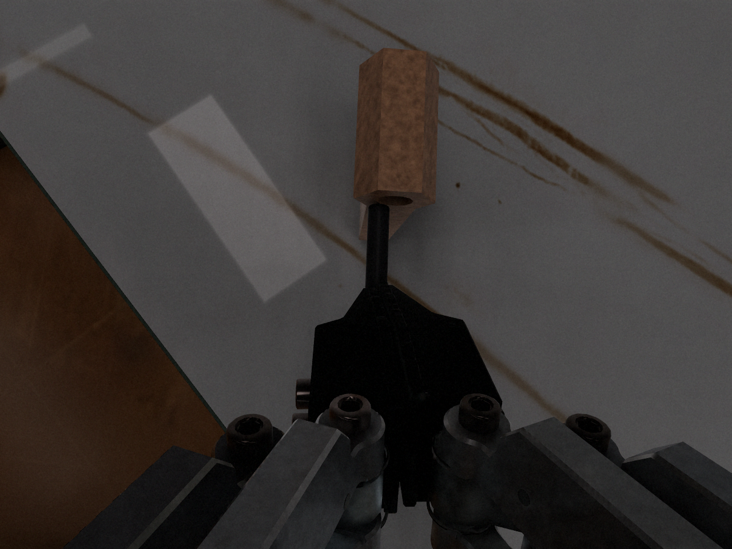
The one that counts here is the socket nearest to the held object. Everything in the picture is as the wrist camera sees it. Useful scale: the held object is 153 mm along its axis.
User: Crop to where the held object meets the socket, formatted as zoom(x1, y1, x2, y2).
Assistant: zoom(300, 170, 430, 300)
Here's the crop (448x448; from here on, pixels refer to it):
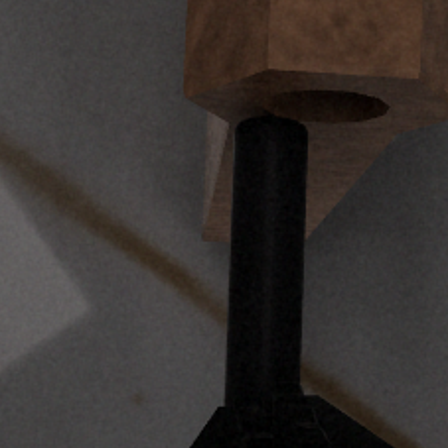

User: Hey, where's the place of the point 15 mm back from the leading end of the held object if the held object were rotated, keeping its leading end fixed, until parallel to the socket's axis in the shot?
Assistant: x=263, y=315

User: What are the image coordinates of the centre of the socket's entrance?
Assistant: x=325, y=107

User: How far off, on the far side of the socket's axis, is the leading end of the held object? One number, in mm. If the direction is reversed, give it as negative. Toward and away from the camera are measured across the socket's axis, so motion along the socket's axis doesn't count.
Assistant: 3

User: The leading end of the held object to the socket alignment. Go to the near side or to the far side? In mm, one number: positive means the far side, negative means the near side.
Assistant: -3

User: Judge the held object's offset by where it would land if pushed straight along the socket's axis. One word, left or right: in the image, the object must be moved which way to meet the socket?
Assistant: right

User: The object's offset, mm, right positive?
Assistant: -4 mm

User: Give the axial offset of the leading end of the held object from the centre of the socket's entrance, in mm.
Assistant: 1 mm

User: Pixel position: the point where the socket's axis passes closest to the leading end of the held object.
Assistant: x=325, y=114

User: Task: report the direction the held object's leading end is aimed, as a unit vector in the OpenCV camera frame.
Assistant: [0.04, -0.99, 0.10]

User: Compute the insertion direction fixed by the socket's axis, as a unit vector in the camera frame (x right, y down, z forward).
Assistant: [0.04, -0.99, 0.11]

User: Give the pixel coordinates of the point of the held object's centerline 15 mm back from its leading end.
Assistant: x=264, y=315

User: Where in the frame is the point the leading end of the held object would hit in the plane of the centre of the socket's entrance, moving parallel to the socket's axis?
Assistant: x=271, y=115
